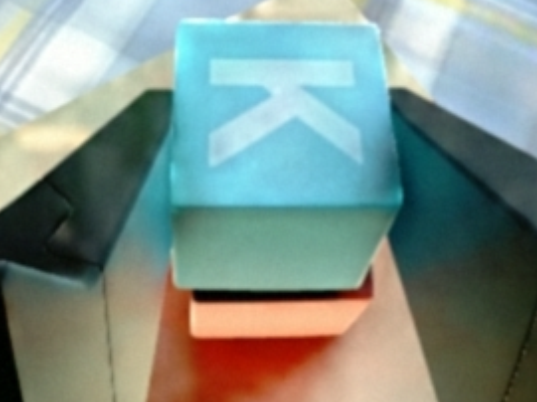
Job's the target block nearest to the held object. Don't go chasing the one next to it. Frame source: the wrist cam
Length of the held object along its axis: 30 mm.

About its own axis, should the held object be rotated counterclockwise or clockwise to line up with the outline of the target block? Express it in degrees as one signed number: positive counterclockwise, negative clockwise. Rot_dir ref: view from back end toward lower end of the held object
+1

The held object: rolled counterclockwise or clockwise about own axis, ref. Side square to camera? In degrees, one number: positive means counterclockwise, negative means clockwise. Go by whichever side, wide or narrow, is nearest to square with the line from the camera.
+10

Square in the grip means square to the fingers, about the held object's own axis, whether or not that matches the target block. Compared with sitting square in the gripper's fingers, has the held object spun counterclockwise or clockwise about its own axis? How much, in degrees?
Clockwise, 2°

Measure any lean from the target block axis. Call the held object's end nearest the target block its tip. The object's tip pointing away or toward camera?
toward

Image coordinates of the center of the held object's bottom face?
(265, 207)

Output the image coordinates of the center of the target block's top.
(281, 216)

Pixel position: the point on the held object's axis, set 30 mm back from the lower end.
(283, 107)

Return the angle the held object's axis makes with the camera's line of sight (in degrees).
26°

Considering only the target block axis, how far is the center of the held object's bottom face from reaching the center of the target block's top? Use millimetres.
1.5 mm

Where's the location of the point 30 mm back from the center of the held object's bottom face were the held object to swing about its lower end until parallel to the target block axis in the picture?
(284, 127)

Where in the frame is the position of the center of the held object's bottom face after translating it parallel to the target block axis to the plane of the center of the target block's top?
(265, 210)
